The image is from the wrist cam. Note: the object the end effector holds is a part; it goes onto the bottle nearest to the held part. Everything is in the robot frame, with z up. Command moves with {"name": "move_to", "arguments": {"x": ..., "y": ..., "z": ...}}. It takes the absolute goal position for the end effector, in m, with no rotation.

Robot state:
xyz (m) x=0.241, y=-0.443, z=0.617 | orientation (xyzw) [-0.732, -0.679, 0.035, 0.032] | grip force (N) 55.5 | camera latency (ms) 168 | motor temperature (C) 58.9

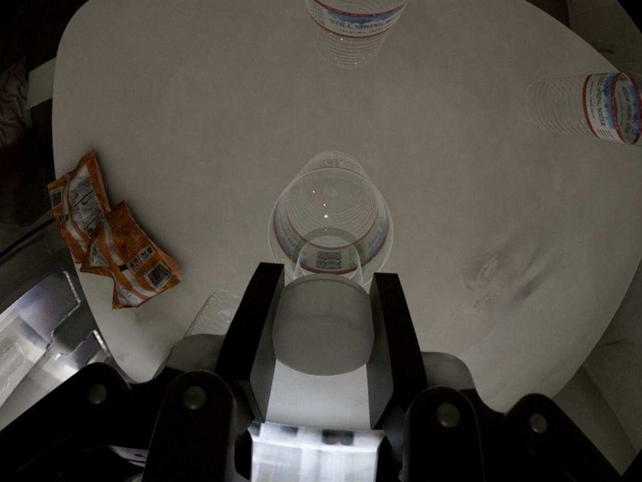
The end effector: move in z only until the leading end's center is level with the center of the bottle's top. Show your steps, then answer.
Now at x=0.241, y=-0.443, z=0.617
Move by x=0.000, y=0.000, z=-0.030
x: 0.241 + 0.000 = 0.241
y: -0.443 + 0.000 = -0.443
z: 0.617 - 0.030 = 0.587
Answer: {"name": "move_to", "arguments": {"x": 0.241, "y": -0.443, "z": 0.587}}
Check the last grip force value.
55.5 N
